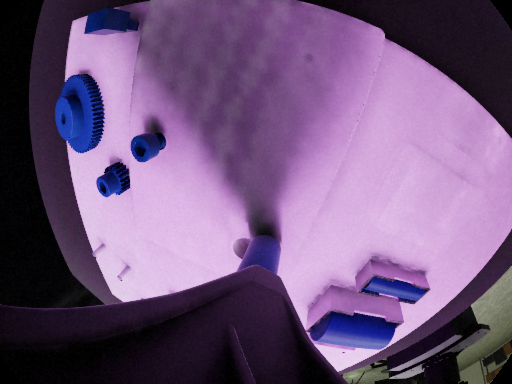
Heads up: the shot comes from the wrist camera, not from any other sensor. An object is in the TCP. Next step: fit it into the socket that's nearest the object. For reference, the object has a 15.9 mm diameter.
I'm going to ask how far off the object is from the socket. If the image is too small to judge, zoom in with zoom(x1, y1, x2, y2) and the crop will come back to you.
zoom(210, 200, 330, 320)
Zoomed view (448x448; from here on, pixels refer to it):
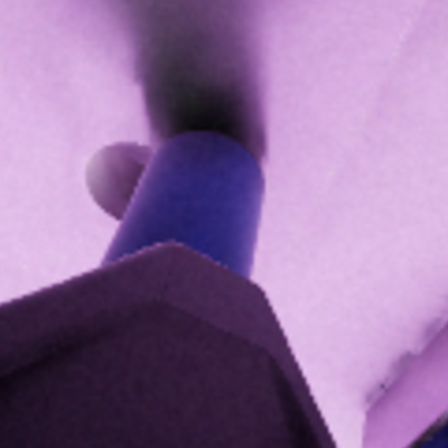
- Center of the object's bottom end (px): [205, 183]
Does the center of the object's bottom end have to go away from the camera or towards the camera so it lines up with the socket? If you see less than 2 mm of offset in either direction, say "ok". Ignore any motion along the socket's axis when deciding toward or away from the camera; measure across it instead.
Away
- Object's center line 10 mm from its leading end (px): [193, 221]
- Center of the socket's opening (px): [139, 188]
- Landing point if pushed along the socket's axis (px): [214, 155]
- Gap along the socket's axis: 0.006 m
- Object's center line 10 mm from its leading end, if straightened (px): [187, 236]
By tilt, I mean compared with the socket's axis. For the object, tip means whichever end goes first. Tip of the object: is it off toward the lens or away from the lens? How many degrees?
Away from the lens, 15°
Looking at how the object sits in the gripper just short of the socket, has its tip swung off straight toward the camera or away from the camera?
Its tip has swung 15° away from the camera.
